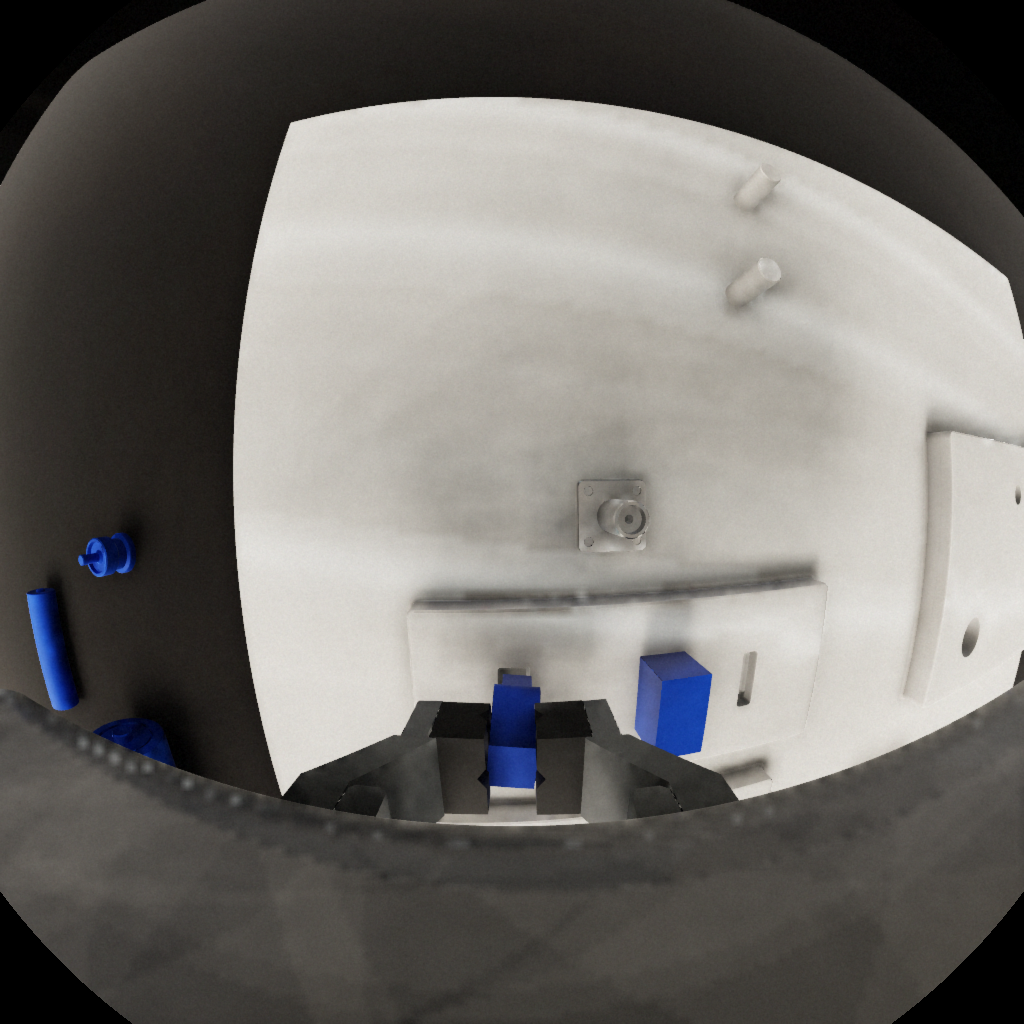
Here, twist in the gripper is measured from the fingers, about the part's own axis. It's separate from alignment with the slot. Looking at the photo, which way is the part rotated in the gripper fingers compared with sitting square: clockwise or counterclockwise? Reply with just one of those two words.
clockwise
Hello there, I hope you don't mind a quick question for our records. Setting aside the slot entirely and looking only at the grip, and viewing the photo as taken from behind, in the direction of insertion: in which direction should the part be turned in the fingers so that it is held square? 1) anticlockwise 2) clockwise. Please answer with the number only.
1
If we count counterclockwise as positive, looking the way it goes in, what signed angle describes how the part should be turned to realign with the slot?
5.5°
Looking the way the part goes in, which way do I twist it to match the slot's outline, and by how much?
Counterclockwise, 5.5°
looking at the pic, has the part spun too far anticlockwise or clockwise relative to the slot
clockwise
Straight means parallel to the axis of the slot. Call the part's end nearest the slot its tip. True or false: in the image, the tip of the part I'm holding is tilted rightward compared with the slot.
True
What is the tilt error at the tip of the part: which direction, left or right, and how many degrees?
Right, 3.7°
